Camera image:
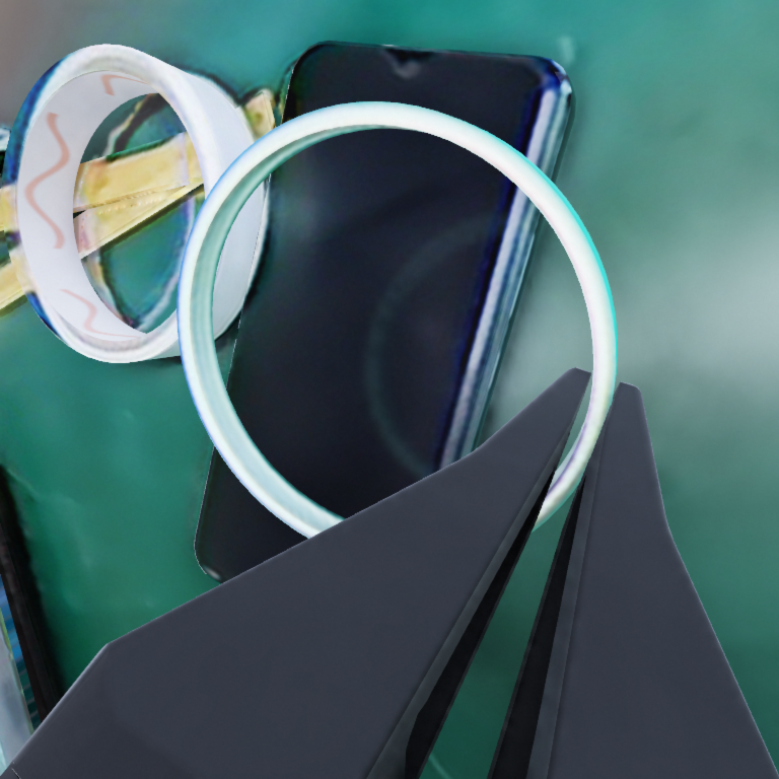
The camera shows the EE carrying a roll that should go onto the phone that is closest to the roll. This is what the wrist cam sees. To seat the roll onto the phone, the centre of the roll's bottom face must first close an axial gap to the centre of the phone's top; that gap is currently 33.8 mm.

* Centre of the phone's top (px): [344, 362]
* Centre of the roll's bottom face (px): [380, 351]
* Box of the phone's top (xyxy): [186, 37, 579, 693]
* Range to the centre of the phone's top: 15.3 cm
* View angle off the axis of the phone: 31 degrees
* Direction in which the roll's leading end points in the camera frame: [0.38, -0.29, 0.88]
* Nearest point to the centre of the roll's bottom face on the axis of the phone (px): [259, 365]
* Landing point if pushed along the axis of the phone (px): [446, 351]
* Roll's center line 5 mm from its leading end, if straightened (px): [367, 351]
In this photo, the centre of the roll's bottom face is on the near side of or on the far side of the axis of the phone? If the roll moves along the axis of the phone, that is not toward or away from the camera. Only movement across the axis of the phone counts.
Near side
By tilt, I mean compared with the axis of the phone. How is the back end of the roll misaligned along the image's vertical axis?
Tilted down
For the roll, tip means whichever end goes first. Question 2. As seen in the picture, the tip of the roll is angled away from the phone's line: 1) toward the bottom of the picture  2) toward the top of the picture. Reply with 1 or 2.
2
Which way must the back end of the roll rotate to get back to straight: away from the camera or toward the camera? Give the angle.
Away from the camera, 4°
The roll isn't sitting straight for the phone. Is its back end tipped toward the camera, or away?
Toward
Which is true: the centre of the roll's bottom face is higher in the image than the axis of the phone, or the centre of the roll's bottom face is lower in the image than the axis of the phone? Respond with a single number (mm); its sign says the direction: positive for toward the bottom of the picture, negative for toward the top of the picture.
-2.3
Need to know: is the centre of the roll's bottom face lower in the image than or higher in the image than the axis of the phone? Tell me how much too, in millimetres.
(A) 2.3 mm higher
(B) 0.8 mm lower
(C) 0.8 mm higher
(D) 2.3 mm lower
A
